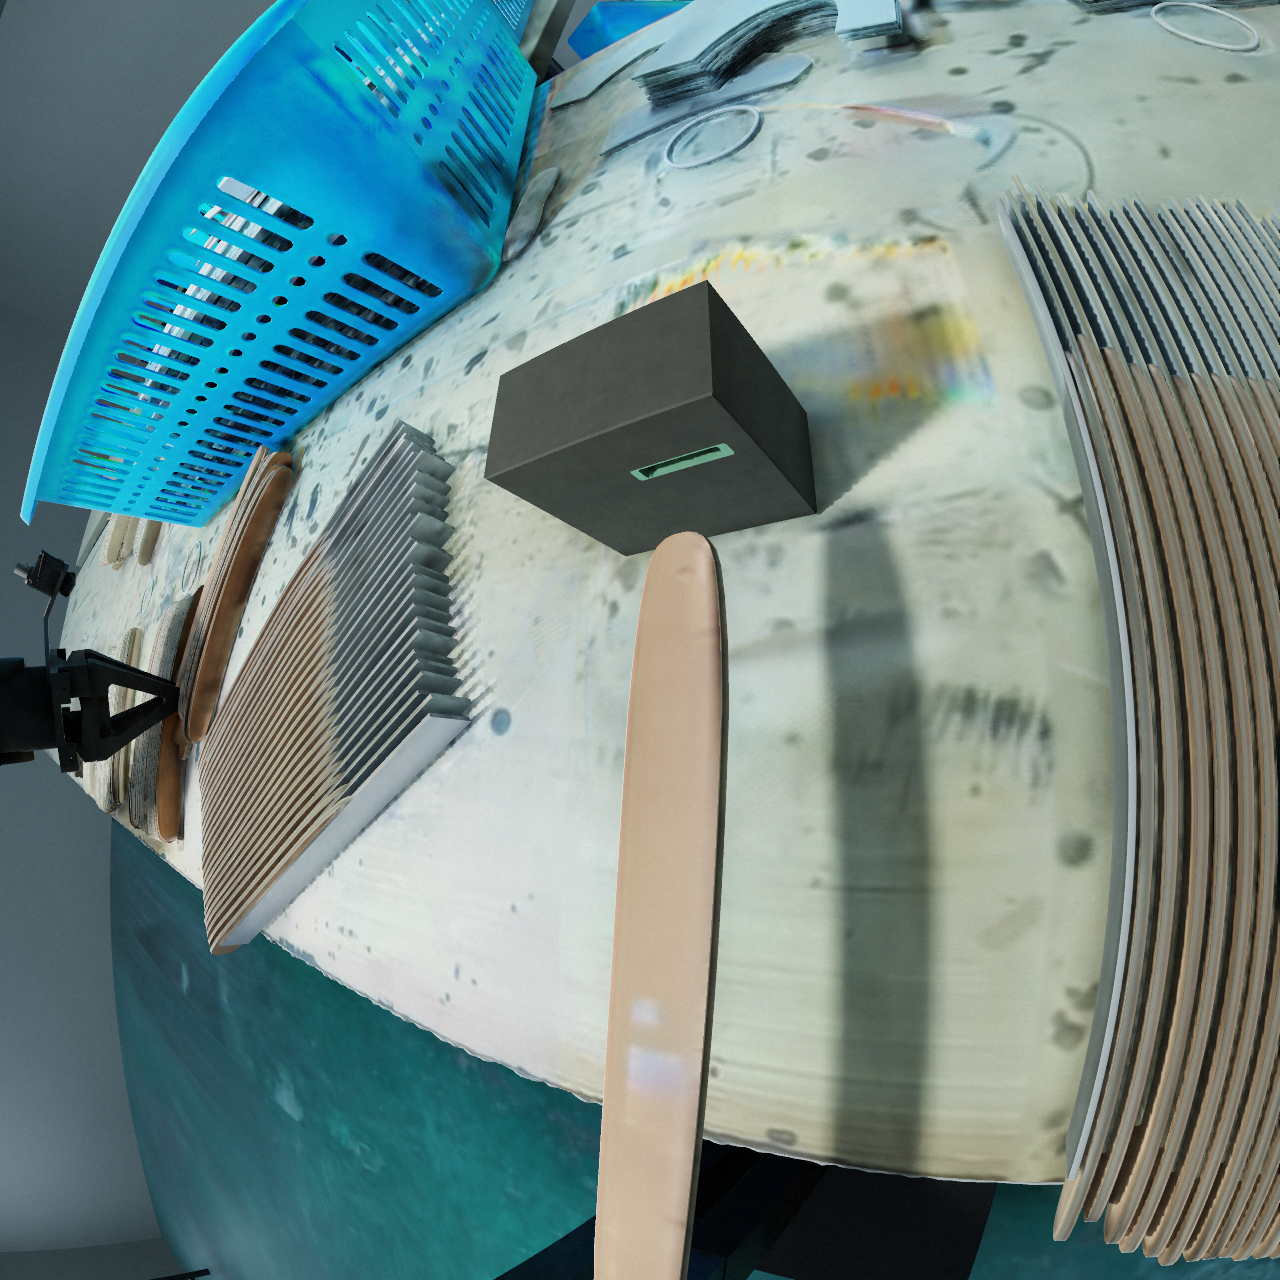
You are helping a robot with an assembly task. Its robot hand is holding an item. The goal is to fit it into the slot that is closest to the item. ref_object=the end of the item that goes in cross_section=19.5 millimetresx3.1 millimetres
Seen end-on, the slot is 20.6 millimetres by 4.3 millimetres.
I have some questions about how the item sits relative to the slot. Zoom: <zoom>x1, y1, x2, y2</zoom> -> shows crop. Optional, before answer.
<zoom>430, 340, 1050, 960</zoom>
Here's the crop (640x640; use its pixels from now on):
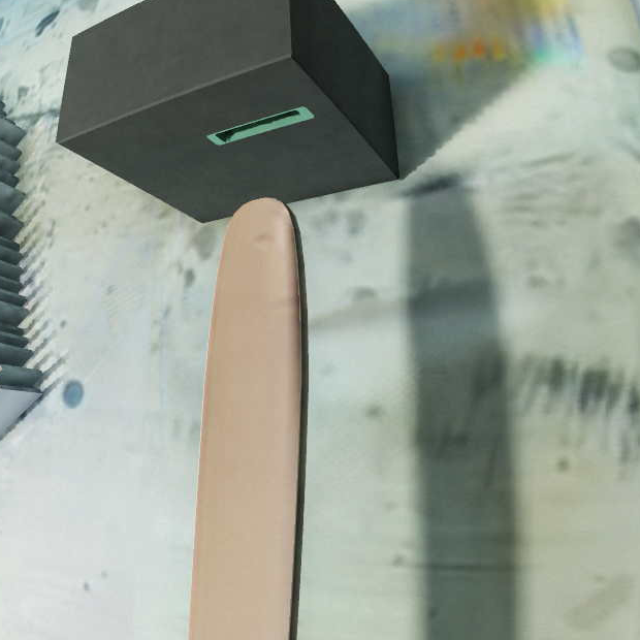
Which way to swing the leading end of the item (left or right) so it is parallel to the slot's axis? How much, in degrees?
Left, 2°
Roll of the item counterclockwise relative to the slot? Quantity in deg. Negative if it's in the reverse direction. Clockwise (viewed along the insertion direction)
-2
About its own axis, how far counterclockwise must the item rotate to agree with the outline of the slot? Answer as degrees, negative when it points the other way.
2
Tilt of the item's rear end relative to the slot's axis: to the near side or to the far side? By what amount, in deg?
Near side, 3°
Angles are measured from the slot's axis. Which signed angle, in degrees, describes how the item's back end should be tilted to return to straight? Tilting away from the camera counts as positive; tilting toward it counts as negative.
+3°
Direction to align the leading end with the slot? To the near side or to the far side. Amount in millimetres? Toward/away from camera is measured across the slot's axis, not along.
Near side, 2 mm
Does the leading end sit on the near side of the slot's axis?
No
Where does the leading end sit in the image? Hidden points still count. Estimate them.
(261, 202)
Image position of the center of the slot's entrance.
(259, 126)
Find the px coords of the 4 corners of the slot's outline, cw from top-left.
(214, 134), (296, 109), (306, 118), (224, 142)
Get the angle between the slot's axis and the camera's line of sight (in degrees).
59°
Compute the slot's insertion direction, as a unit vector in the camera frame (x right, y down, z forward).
[0.03, -0.97, 0.26]
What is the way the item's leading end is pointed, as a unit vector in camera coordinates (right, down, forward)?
[0.06, -0.95, 0.31]
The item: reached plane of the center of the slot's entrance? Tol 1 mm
No
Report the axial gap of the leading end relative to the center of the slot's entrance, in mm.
17 mm
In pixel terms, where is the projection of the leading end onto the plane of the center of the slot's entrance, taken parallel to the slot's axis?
(261, 132)
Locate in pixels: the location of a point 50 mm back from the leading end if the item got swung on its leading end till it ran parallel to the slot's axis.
(259, 446)
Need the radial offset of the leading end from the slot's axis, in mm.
2 mm
